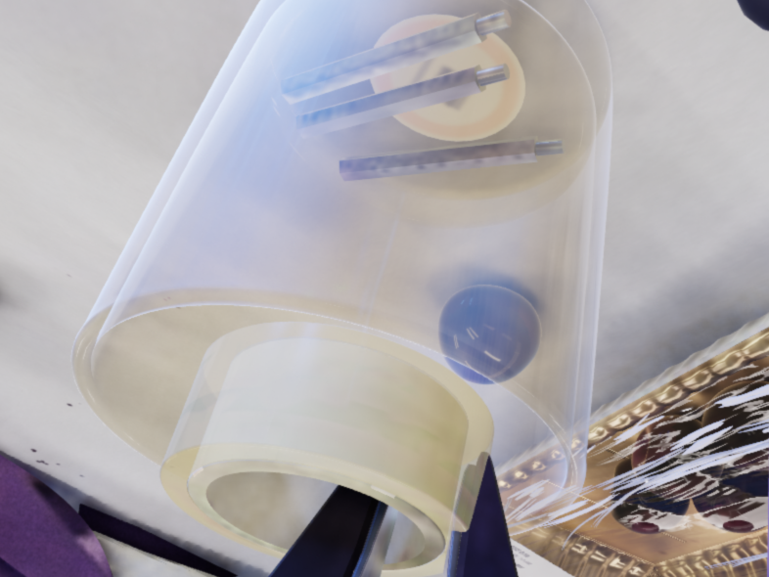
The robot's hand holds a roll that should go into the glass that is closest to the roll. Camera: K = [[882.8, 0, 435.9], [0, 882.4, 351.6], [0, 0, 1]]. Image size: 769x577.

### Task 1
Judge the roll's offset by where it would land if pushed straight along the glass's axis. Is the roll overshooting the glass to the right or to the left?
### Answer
right

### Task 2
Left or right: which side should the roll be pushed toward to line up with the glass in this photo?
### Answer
left

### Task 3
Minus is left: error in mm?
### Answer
1.4 mm

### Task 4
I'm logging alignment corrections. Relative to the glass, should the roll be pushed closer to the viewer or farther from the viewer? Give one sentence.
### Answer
It should be pushed farther from the viewer.
